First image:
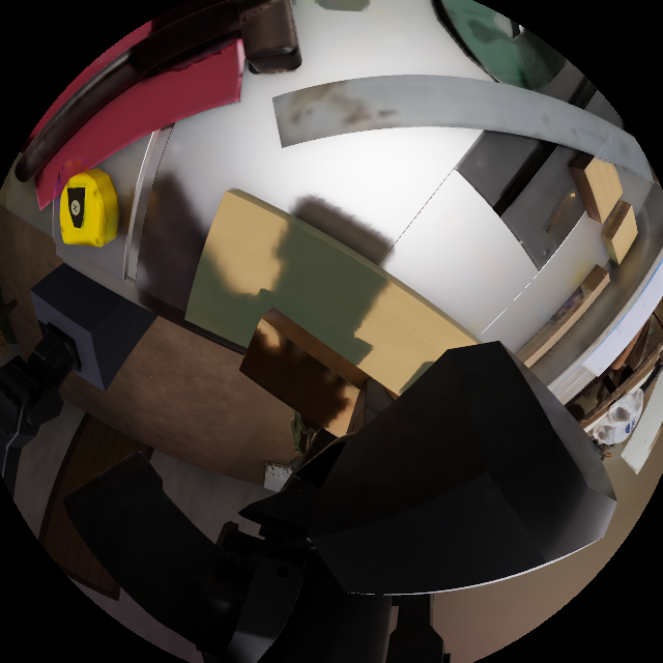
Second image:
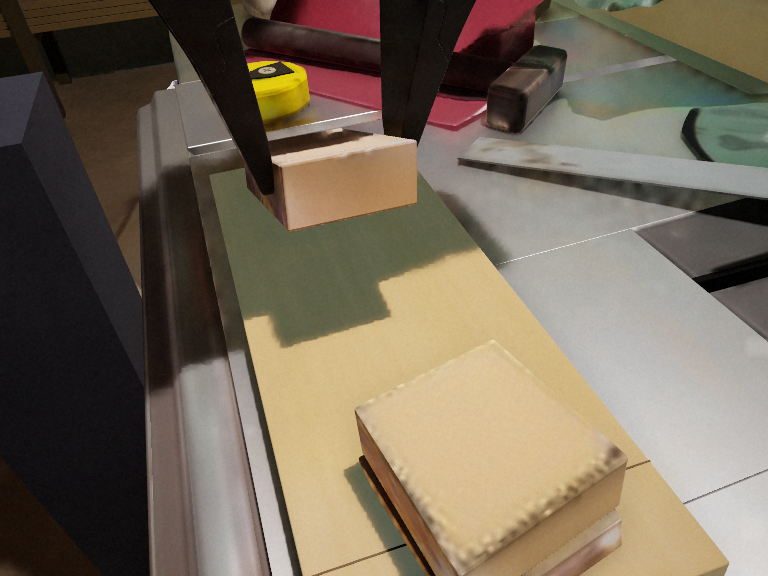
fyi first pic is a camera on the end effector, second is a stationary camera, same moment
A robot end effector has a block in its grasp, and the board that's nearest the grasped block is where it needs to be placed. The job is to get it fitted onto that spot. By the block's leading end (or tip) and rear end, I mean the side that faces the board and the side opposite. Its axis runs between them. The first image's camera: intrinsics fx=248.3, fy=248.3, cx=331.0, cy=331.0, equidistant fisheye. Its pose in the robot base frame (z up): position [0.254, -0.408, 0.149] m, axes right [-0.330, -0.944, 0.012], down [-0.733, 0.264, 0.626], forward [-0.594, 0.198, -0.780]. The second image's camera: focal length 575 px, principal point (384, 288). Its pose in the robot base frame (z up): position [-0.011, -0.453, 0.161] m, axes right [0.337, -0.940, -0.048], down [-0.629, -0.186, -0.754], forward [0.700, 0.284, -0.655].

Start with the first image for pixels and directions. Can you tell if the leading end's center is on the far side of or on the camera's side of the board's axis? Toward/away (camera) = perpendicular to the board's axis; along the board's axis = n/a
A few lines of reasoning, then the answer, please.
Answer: The first image: leading end at (323, 375), board at (360, 342)
The second image: leading end at (321, 195), board at (377, 298)
Let g be the gap along the axis, d the offset away from the first image's camera, and s the offset to the right in the first image
s ≈ -26.1 mm
In the first image it looks 16.4 mm out along the axis: 0.67 g + 0.74 d + 0.08 s = 16.4
In the second image it looks 38.6 mm out along the axis: 0.74 g - 0.53 d - 0.41 s = 38.6
Solving: g = 33.7 mm, d = -5.6 mm
So: Camera's side

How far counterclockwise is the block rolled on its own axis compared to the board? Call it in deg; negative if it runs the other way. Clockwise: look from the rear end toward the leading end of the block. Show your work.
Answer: Across its leading end, its midline runs from (261, 332) to (383, 414)
Matched to the board, that would run from (262, 329) to (380, 416)
So it's rolled about 3° counterclockwise
So: 3

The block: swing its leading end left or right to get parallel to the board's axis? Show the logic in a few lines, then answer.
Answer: Leading end at (323, 375)
10 mm back along its center line: (317, 385)
If it were straight, that would be at (322, 388)
The difference has a component of 4.8 px left
At about 1.74 px/mm, that's 4.8 / 1.74 = 2.8 mm
Its rear end leans asin(2.8 / 10) = 16° that way, so its leading end points right
So: Left

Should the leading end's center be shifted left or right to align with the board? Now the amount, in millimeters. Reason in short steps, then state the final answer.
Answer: Leading end at (323, 375), board at (360, 342)
Gap along the axis ≈ 33.7 mm
Pushed straight on, it lands at (323, 339)
Its miss has a component of 37.0 px left
Scale that way ≈ 1.41 px/mm
Offset = 37.0 / 1.41 = 26.2 mm
So: Right, 26.2 mm

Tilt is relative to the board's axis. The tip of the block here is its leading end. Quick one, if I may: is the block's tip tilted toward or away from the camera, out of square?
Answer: Away

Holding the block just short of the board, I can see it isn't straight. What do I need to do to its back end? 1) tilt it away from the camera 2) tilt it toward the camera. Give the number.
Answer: 1

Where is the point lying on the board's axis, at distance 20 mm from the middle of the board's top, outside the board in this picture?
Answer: (363, 362)

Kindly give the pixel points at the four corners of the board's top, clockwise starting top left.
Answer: (224, 189), (496, 357), (423, 415), (183, 319)

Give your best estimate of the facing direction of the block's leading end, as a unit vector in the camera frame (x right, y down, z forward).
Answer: [0.28, -0.42, 0.86]

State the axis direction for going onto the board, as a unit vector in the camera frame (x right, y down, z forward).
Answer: [-0.01, -0.63, 0.78]

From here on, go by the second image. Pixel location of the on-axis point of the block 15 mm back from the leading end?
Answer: (314, 154)

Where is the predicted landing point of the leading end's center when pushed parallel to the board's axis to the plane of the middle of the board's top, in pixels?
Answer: (331, 267)

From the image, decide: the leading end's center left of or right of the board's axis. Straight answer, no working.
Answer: Left

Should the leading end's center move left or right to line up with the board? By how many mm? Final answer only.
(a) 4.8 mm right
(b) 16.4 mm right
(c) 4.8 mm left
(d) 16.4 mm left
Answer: b
